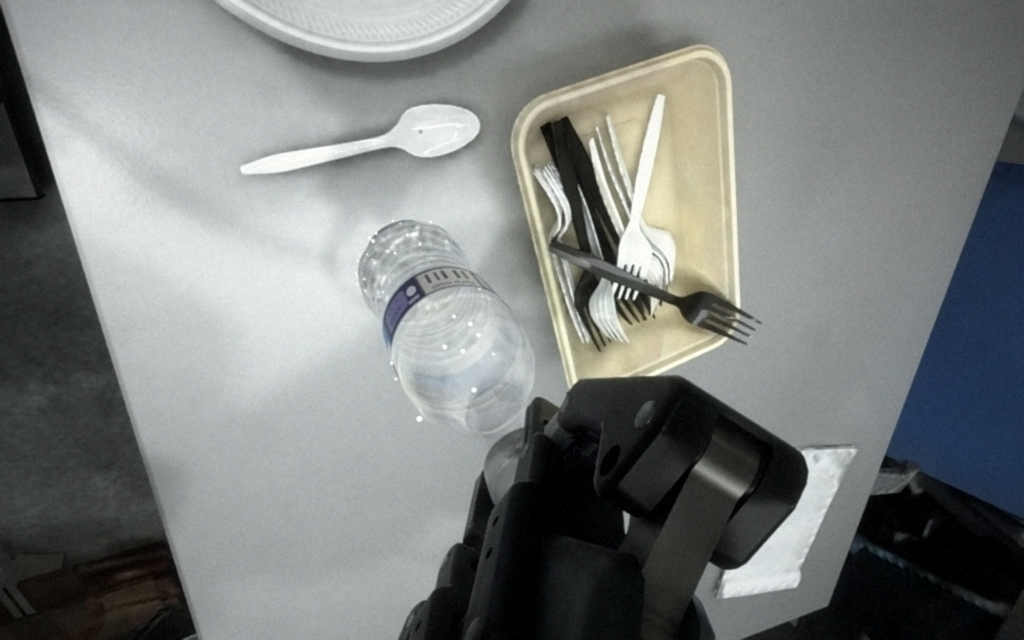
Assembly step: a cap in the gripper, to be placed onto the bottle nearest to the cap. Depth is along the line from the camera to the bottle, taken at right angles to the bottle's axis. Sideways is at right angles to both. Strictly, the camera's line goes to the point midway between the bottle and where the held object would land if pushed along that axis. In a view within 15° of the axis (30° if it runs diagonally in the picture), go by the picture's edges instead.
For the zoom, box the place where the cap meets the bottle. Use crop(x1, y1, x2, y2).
crop(430, 360, 600, 530)
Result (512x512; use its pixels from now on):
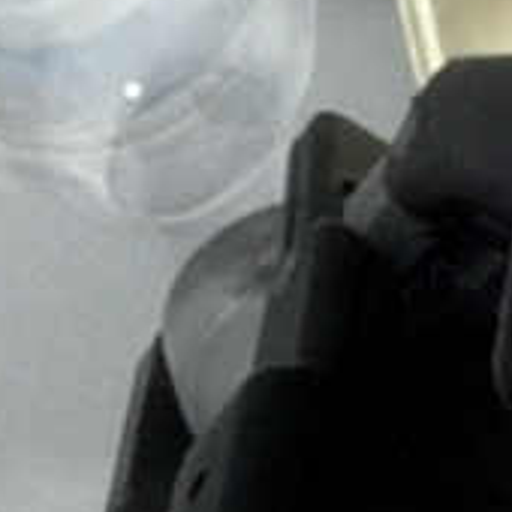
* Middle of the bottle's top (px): (221, 196)
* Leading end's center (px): (287, 304)
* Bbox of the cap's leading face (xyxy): [160, 195, 411, 407]
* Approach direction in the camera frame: [-0.34, -0.40, 0.85]
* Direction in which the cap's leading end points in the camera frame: [-0.23, -0.41, 0.88]
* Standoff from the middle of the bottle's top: 22 mm
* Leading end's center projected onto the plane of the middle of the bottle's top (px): (222, 195)
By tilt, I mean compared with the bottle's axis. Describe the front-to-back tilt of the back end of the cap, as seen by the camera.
Leaning toward the camera
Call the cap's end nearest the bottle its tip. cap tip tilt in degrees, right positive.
6
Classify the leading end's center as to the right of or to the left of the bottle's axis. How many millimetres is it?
0 mm
